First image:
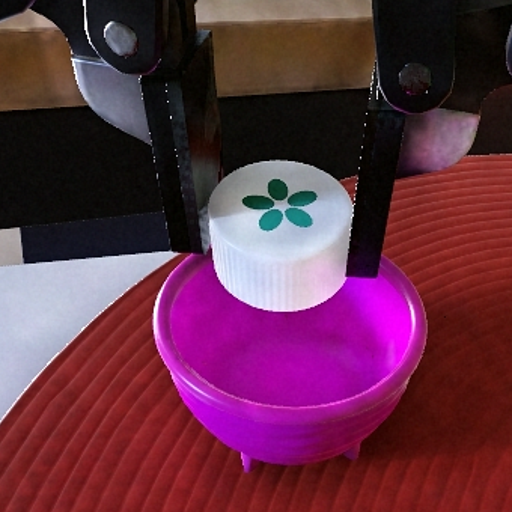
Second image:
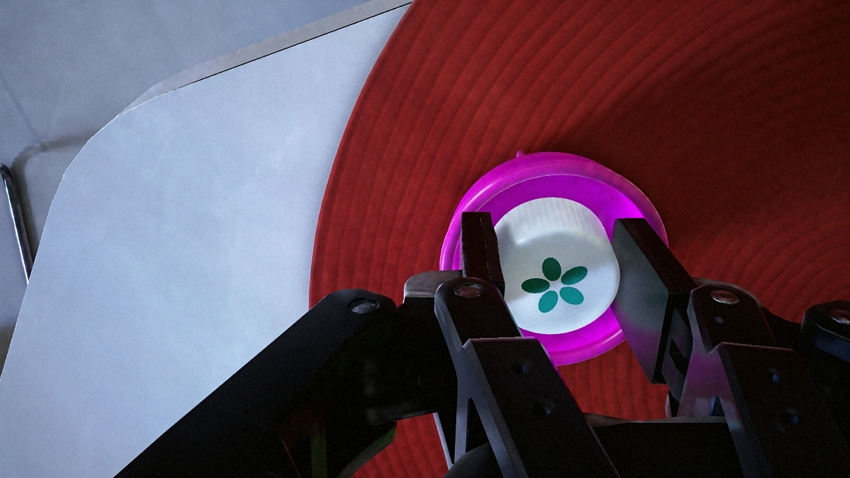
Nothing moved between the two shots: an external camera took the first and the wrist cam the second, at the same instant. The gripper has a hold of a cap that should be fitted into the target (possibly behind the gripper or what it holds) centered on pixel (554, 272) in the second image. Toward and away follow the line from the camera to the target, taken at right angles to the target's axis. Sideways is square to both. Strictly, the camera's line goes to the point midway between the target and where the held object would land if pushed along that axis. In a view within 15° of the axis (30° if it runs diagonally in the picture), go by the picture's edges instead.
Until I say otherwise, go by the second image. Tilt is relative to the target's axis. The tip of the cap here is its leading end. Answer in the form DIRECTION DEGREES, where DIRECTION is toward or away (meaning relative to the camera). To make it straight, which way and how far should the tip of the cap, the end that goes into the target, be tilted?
away 6
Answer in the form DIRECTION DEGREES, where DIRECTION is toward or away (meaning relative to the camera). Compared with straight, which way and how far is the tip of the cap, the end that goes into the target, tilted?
toward 6
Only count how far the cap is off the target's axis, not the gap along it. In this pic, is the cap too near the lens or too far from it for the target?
Too near
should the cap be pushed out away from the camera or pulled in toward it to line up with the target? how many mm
pushed out away from the camera, 9.9 mm
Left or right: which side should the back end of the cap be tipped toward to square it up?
Right
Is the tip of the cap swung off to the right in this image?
Yes.
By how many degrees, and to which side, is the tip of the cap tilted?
2° to the right
